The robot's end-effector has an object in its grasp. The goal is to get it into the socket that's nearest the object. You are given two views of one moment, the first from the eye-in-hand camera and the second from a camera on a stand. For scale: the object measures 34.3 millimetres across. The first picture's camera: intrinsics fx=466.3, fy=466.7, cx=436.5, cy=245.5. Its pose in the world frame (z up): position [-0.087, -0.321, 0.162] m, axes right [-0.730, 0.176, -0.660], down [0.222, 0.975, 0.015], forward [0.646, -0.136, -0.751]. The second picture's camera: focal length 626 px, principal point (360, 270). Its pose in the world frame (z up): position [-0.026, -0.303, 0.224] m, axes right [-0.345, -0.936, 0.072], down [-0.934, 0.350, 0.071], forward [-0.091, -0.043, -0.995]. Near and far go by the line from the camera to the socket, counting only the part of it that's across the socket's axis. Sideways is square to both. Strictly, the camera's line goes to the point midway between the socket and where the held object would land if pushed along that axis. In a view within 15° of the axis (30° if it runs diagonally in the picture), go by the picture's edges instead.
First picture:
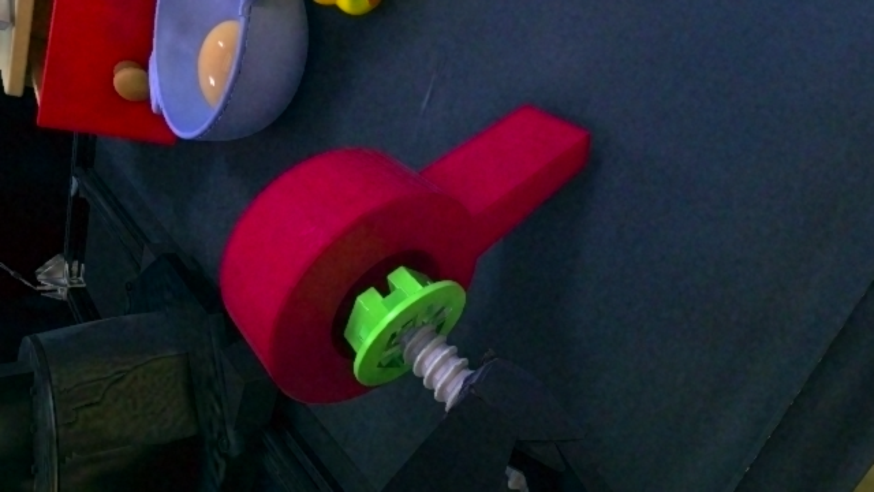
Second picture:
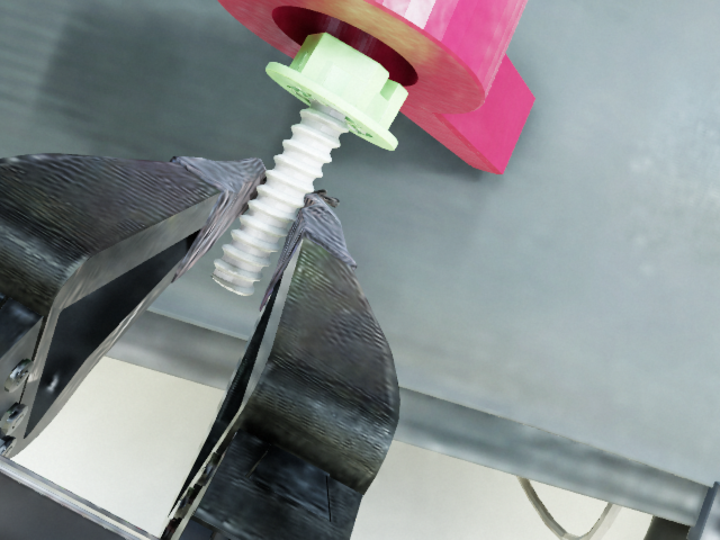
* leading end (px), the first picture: (385, 303)
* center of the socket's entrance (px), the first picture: (389, 306)
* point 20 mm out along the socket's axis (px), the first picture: (436, 352)
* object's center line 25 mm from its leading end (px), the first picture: (447, 373)
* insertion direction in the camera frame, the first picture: [-0.65, -0.51, 0.56]
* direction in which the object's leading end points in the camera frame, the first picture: [-0.64, -0.62, 0.46]
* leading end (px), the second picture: (358, 62)
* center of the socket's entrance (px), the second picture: (345, 49)
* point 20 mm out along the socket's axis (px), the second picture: (312, 127)
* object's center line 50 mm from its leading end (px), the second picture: (249, 250)
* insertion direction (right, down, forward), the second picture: [0.39, -0.92, -0.04]
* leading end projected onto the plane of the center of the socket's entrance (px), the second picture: (364, 49)
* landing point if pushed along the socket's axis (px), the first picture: (378, 296)
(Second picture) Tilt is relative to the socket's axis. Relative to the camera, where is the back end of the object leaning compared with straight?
Away from the camera
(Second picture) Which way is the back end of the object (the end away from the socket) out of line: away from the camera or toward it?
Away from the camera
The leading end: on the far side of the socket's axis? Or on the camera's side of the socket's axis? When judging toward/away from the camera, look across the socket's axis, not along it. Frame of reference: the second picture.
camera's side
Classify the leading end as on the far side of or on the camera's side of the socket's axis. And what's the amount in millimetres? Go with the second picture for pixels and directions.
camera's side, 6.4 mm
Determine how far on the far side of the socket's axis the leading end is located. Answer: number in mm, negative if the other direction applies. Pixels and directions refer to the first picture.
-7.6
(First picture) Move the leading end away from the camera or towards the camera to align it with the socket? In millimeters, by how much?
away, 7.6 mm
